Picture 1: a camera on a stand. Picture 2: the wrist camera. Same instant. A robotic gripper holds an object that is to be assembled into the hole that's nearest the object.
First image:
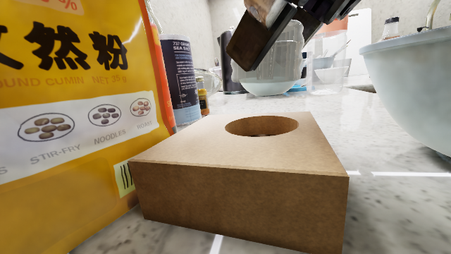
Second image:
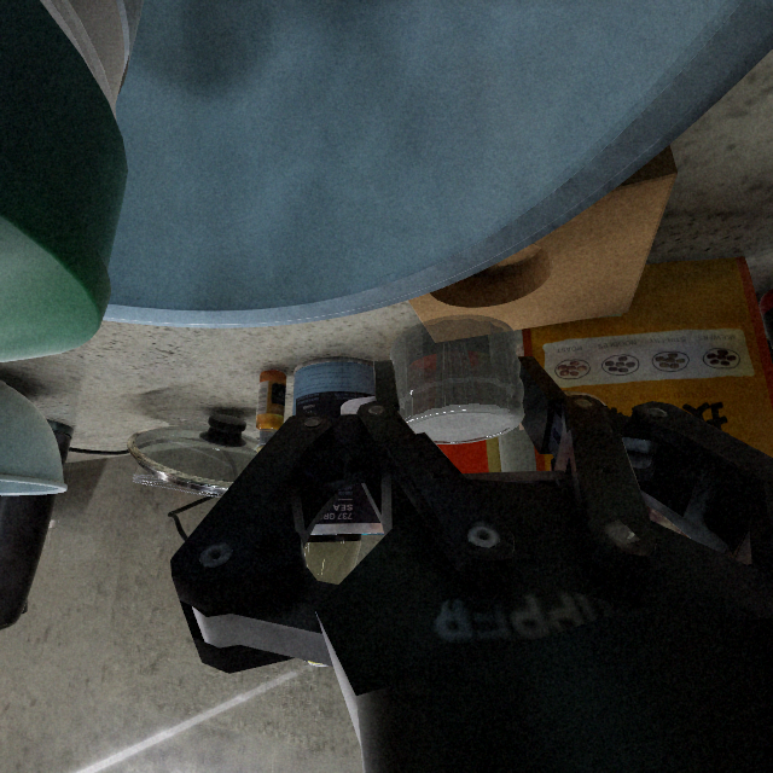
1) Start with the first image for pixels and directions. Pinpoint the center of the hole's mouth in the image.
[260, 124]
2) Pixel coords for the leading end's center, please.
[264, 79]
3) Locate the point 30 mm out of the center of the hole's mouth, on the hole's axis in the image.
[258, 80]
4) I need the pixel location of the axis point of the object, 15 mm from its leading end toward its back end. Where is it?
[265, 58]
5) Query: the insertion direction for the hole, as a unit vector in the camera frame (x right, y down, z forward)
[0.11, 0.96, 0.27]
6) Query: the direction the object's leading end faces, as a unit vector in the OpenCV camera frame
[0.05, 0.94, 0.33]
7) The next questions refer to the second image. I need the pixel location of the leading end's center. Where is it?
[451, 346]
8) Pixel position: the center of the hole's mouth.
[487, 278]
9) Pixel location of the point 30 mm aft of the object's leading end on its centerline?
[459, 417]
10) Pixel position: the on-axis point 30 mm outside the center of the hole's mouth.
[494, 344]
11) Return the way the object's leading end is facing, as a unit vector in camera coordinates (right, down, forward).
[-0.03, -0.92, 0.39]
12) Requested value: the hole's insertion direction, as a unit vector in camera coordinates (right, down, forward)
[-0.02, -0.95, 0.31]
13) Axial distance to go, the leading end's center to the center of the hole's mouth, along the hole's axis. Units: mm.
29.4 mm
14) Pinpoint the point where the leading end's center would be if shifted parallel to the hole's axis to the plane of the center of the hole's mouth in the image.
[447, 283]
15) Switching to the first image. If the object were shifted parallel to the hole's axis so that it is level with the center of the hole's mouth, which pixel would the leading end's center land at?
[266, 118]
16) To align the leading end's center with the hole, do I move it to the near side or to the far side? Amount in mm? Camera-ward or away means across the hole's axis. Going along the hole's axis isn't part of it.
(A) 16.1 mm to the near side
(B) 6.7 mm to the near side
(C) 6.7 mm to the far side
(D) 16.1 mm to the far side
A
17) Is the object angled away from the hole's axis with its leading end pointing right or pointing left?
Left
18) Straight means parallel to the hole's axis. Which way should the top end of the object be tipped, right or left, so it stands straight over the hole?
It should be tipped left.
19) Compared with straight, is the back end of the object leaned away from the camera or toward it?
Toward the camera
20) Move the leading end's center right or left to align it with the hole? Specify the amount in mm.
Left, 4.5 mm
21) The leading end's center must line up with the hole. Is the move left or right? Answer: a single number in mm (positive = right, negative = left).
-4.5
